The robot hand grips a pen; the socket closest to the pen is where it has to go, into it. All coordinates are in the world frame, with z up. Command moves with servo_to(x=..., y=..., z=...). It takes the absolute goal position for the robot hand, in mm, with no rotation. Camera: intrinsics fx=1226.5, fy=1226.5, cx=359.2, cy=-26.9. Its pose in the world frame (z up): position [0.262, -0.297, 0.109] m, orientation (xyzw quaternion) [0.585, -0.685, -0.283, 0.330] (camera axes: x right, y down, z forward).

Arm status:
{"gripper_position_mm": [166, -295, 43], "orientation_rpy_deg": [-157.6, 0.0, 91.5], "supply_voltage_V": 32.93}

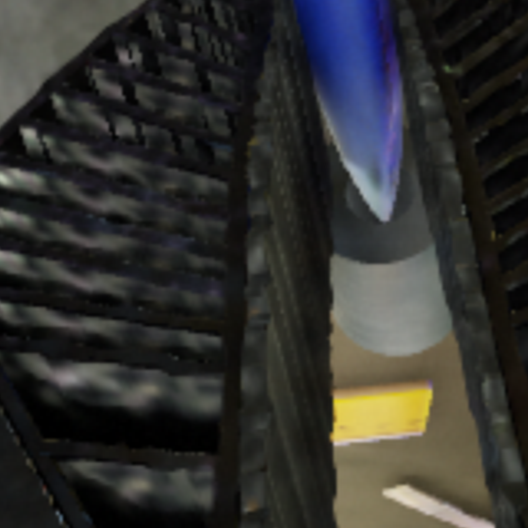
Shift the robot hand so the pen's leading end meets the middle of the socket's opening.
servo_to(x=162, y=-295, z=37)
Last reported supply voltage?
32.93 V
